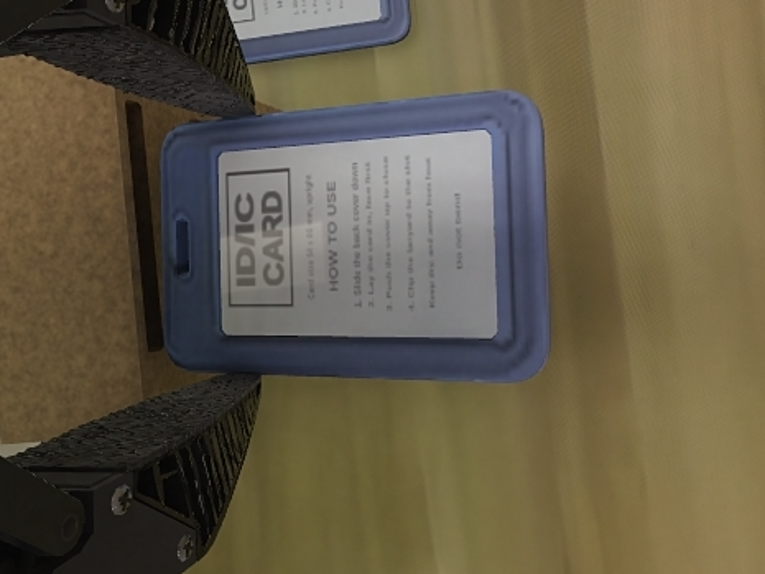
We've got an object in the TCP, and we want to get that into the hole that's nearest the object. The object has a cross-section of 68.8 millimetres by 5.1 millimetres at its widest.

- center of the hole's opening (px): (144, 226)
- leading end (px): (166, 247)
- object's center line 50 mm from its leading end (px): (320, 242)
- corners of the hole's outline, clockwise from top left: (124, 98), (141, 103), (164, 349), (148, 354)
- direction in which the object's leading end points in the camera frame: [-0.95, 0.04, 0.31]
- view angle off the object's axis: 46 deg
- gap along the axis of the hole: 6 mm
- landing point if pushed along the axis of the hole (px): (147, 249)

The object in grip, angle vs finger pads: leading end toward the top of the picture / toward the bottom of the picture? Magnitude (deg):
0 deg

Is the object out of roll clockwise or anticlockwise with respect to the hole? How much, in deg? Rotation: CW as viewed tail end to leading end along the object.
clockwise, 1 deg

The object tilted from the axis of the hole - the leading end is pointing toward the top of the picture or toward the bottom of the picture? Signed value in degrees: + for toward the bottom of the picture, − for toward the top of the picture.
-3

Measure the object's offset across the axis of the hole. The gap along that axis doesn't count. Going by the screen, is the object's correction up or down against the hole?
The correction is up on the screen.

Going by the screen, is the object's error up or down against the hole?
The error is down on the screen.

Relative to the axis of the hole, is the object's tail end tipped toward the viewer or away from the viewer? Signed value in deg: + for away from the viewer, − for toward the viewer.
-12

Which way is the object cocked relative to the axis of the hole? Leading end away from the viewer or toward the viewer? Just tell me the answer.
away
